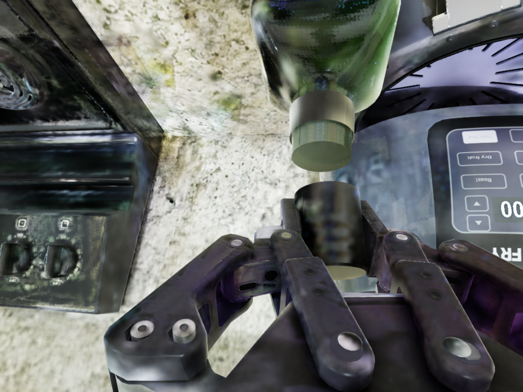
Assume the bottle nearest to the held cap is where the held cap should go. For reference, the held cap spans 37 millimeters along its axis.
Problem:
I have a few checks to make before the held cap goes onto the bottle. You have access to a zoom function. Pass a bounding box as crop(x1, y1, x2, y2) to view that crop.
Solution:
crop(230, 90, 440, 300)
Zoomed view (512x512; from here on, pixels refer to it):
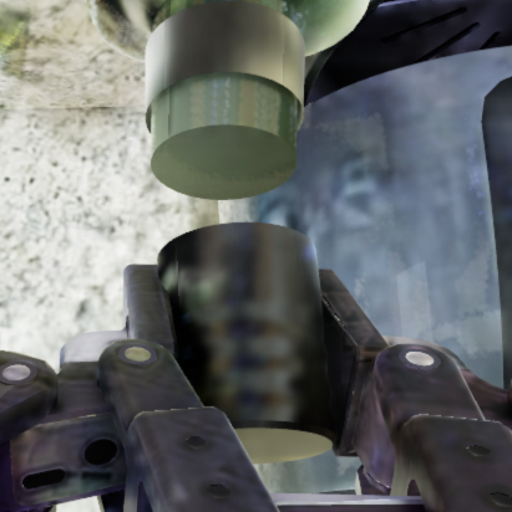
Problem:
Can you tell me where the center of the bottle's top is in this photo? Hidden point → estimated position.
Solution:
[222, 165]
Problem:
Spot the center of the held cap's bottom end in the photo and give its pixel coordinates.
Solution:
[235, 258]
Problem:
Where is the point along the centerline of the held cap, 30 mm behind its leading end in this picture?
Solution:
[245, 407]
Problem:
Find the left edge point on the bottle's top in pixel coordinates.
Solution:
[150, 166]
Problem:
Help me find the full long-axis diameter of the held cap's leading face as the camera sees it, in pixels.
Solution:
159 px
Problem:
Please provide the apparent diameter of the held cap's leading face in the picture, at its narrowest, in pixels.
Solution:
67 px
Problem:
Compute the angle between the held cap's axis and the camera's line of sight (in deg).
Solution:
65 degrees
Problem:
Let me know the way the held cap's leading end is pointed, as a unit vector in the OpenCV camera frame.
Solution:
[0.02, -0.90, 0.43]
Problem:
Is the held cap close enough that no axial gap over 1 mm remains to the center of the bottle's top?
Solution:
no
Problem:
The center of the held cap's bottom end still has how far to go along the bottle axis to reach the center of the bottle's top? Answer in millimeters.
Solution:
13.7 mm
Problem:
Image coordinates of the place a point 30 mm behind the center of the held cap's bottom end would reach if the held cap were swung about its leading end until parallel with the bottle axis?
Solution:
[234, 407]
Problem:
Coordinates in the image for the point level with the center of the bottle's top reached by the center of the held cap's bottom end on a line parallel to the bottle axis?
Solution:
[235, 198]
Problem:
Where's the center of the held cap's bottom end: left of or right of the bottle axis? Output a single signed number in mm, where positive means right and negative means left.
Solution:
2.5
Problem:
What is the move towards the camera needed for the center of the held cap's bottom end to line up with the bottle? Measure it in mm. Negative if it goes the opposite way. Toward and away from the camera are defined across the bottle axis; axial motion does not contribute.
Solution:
12.9
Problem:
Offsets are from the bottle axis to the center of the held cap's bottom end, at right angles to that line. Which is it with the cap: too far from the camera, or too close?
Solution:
Too far from the camera, 12.9 mm.
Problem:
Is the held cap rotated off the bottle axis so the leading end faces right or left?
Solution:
left
